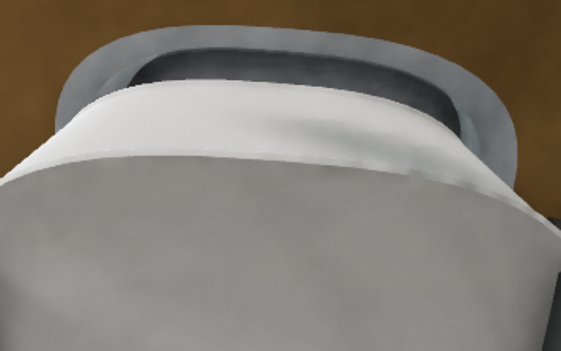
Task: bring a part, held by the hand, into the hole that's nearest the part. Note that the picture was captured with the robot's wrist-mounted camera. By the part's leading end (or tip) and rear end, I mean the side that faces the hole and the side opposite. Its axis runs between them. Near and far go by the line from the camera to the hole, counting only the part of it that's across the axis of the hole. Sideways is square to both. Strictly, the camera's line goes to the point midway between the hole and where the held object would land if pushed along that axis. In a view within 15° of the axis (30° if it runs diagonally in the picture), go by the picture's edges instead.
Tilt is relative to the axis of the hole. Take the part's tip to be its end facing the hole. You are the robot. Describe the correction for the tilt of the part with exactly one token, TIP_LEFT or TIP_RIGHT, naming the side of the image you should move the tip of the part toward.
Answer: TIP_RIGHT
